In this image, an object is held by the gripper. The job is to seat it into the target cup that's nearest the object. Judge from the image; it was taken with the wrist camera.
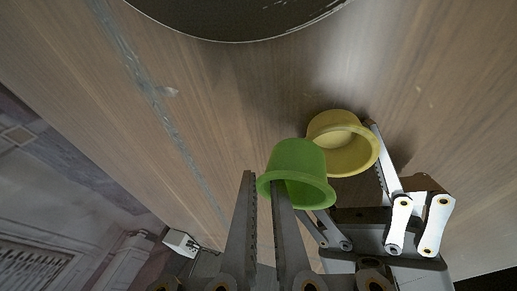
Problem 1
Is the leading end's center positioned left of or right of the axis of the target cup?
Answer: Left
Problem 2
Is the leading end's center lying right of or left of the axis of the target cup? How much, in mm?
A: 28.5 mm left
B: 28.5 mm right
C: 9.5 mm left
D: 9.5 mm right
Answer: A
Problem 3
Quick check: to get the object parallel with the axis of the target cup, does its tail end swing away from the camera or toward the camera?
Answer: Toward
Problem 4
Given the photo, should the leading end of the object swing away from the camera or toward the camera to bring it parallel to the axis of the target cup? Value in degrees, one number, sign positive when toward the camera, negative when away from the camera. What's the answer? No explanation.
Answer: -9
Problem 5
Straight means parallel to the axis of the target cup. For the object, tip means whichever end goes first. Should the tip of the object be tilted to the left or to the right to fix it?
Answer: The tip should be tilted to the left.
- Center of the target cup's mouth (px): [336, 155]
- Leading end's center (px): [297, 153]
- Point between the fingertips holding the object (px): [263, 184]
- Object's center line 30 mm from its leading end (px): [293, 189]
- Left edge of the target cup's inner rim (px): [305, 156]
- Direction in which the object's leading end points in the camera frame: [0.24, -0.76, 0.60]
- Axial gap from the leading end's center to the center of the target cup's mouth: 4.6 mm
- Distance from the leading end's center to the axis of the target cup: 29.4 mm
